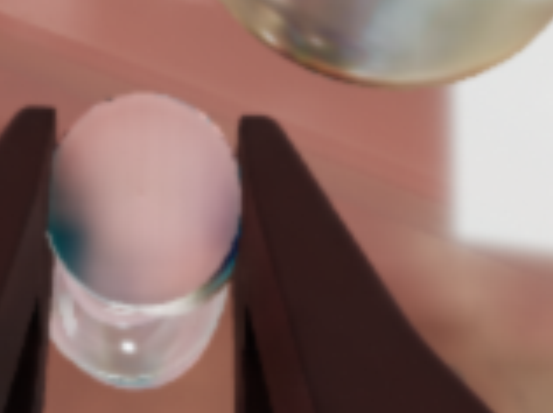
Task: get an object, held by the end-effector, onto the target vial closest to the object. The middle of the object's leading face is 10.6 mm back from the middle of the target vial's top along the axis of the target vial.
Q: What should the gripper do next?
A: Tilt the object's tail end 4 degrees to the right and 3 degrees toward the top of the picture, pivoting on its leading end. Shift the object 4.0 mm to the left and 1.1 mm toward the bottom of the picture. Then push it straight on.
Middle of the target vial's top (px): (124, 247)
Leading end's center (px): (161, 221)
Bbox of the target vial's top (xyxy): [65, 185, 183, 313]
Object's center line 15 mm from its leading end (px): (148, 205)
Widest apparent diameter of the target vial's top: 128 px
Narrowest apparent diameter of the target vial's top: 116 px
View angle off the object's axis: 6 degrees
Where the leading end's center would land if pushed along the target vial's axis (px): (162, 236)
